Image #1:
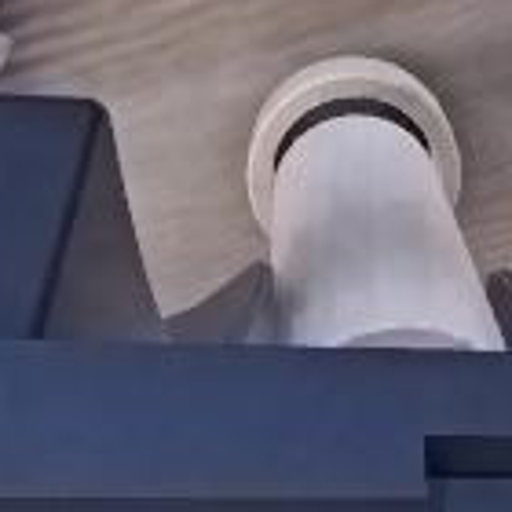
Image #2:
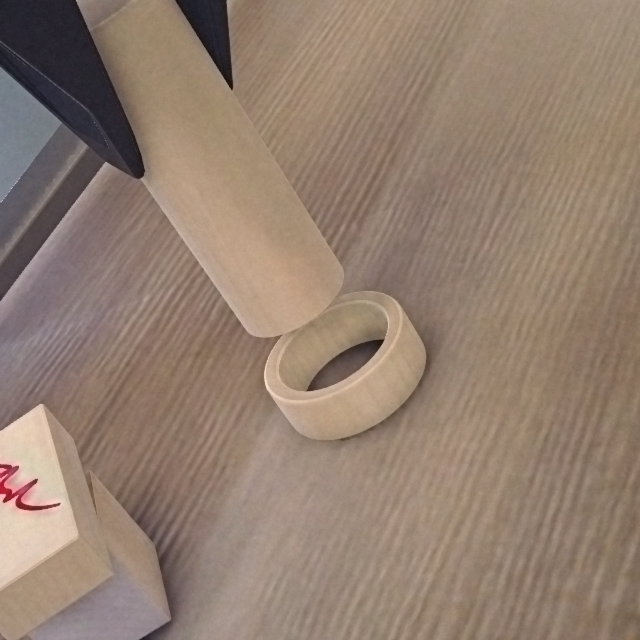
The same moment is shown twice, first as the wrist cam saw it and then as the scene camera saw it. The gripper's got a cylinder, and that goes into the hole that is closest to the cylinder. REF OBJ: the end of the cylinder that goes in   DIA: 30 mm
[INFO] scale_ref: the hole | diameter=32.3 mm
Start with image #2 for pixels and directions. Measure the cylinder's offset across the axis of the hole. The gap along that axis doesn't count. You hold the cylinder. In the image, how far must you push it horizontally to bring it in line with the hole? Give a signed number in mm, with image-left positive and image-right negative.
-1.5 mm

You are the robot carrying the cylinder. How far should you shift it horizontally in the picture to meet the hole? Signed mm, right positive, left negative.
+1.5 mm

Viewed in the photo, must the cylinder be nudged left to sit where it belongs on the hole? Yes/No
No

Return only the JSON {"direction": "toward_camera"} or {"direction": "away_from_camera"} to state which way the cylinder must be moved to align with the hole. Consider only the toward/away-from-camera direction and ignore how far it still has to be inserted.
{"direction": "toward_camera"}
